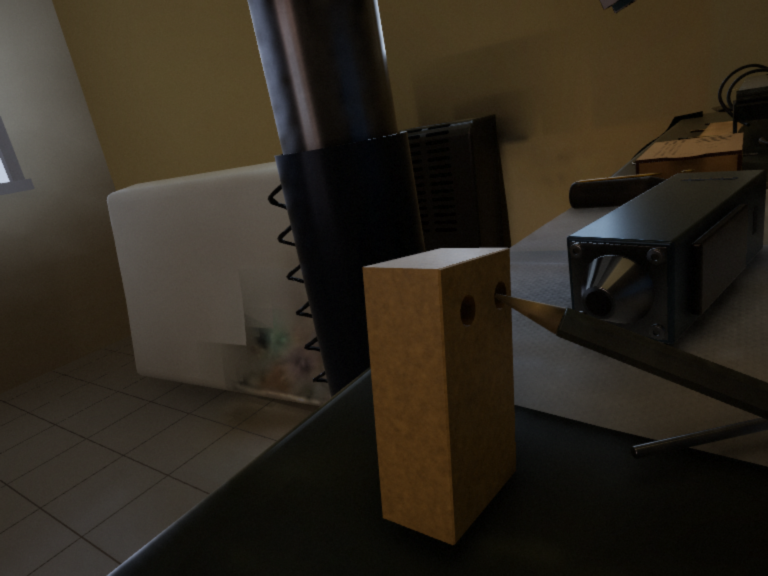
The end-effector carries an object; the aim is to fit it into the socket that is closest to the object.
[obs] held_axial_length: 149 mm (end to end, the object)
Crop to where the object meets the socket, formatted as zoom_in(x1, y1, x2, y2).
zoom_in(410, 150, 630, 370)
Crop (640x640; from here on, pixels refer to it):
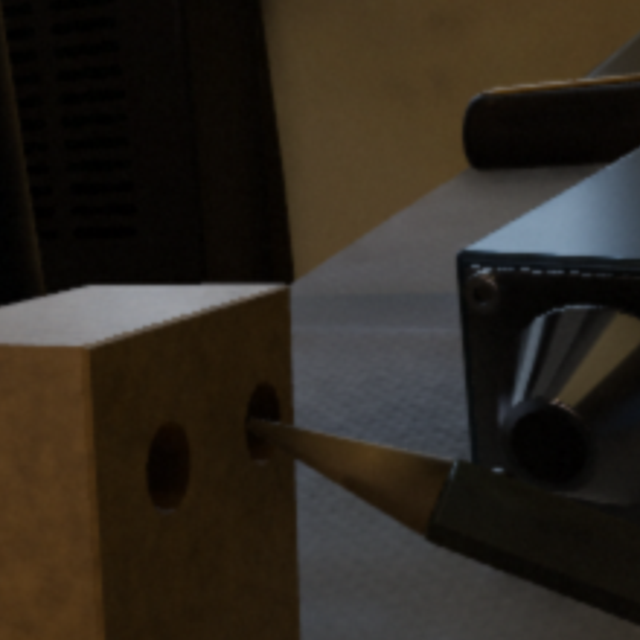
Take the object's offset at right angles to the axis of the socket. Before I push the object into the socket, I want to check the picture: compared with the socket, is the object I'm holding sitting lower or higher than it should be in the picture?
higher
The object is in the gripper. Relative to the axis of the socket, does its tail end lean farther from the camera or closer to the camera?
farther
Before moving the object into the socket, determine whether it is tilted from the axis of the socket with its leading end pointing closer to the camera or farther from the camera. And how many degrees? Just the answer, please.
closer, 17.3 deg
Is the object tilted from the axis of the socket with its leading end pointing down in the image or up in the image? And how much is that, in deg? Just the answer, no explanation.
up, 17.8 deg
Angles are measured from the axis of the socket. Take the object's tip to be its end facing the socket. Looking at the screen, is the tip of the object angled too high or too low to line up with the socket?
Too high
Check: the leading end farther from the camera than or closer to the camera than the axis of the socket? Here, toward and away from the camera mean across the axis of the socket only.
farther
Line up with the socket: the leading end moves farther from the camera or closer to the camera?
closer
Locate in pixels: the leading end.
[249, 423]
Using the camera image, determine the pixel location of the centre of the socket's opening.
[169, 467]
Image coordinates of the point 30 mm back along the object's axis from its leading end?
[616, 565]
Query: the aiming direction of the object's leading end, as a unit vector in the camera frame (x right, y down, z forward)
[-0.88, -0.36, 0.32]
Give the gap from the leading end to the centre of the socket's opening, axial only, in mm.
4.6 mm
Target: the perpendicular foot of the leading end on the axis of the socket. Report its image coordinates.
[220, 471]
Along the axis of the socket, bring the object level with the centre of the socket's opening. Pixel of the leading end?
[199, 420]
